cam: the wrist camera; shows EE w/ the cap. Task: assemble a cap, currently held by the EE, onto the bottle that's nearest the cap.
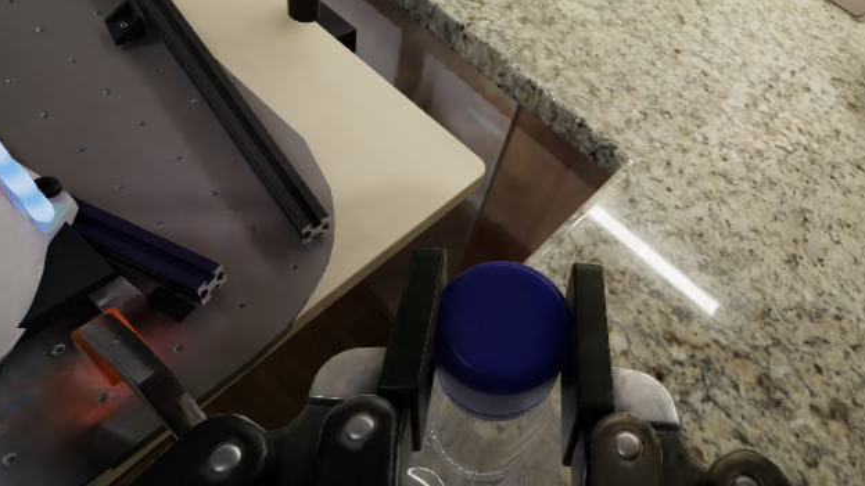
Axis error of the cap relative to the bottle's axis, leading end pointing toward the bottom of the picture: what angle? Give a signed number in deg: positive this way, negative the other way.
0

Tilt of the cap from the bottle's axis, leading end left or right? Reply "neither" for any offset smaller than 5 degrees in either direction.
Right

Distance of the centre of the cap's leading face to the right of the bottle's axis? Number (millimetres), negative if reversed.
-3.7

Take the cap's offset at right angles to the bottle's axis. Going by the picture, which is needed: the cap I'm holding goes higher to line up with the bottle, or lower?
lower

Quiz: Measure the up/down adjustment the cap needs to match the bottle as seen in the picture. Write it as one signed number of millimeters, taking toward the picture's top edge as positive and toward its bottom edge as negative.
-6.4 mm
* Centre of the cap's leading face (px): [498, 357]
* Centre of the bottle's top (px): [503, 395]
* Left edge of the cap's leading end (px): [435, 354]
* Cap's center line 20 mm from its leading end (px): [503, 321]
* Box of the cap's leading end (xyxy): [434, 300, 559, 421]
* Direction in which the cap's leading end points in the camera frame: [-0.12, 0.61, 0.78]
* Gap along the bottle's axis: 8.2 mm
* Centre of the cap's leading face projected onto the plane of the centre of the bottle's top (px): [490, 368]
